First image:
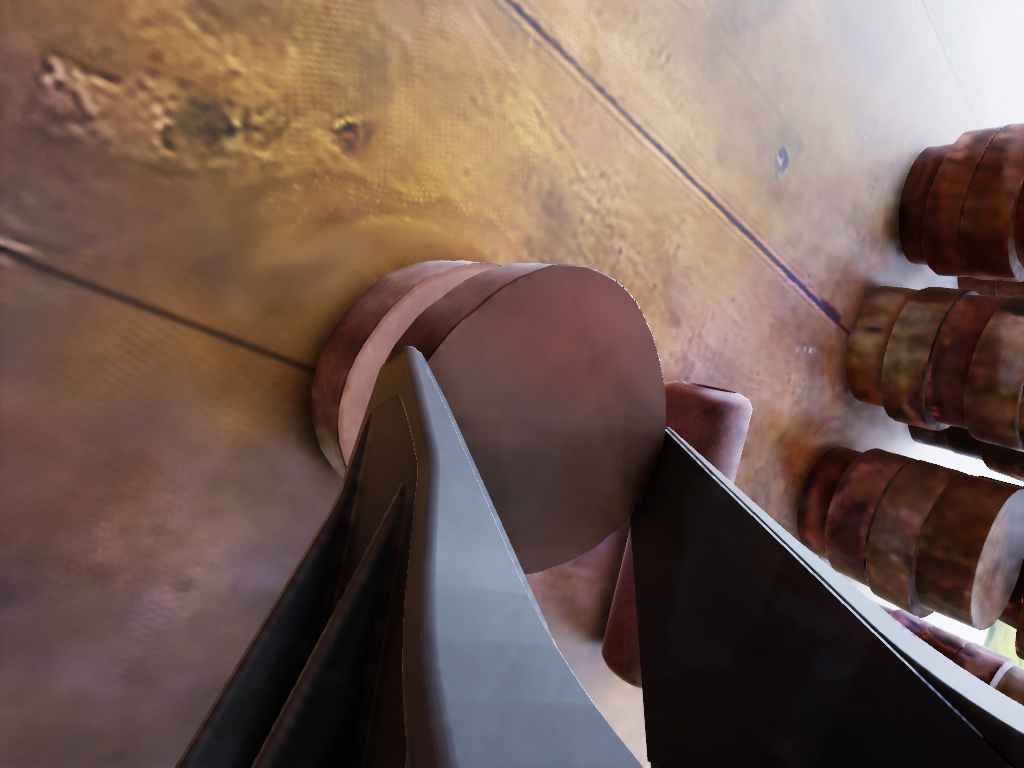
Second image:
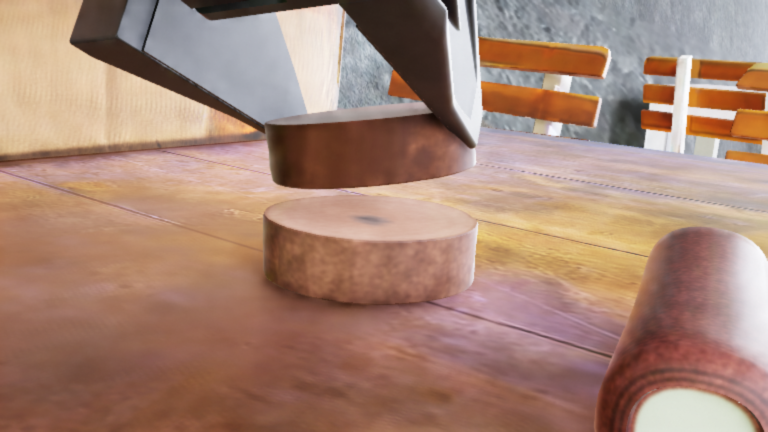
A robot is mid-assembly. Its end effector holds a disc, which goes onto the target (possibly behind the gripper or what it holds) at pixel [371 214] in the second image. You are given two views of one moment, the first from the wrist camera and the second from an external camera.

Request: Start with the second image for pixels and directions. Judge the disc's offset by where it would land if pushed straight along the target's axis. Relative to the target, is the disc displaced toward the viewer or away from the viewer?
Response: Away from the viewer
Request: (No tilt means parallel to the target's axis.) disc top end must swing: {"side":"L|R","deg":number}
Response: {"side":"R","deg":8.5}
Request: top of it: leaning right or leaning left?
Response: left
